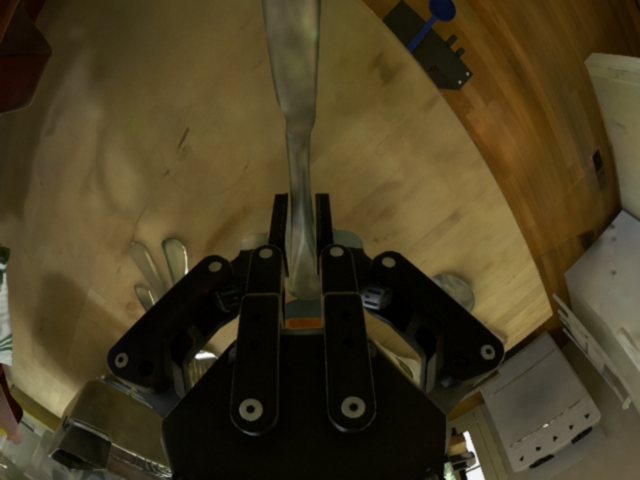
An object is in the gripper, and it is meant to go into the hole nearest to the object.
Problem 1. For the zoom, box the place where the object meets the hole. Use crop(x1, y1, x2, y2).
crop(210, 150, 430, 370)
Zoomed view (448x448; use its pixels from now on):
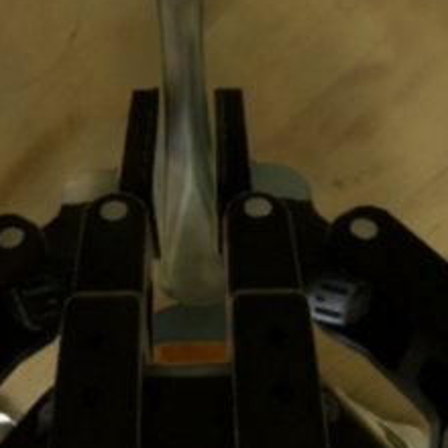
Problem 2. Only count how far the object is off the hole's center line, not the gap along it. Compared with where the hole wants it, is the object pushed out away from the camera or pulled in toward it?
Pushed out
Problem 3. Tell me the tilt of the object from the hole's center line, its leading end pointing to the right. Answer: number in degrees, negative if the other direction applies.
+1
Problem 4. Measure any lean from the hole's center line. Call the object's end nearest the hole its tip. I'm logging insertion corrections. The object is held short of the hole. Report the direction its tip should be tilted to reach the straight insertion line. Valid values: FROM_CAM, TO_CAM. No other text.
TO_CAM
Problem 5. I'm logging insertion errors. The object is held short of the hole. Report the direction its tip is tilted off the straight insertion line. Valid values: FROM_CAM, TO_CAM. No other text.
FROM_CAM
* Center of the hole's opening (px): (202, 352)
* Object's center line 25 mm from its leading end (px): (195, 254)
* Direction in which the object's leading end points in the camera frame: [0.01, 0.75, 0.67]
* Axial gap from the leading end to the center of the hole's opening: 12.2 mm
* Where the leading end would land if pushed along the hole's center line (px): (200, 329)
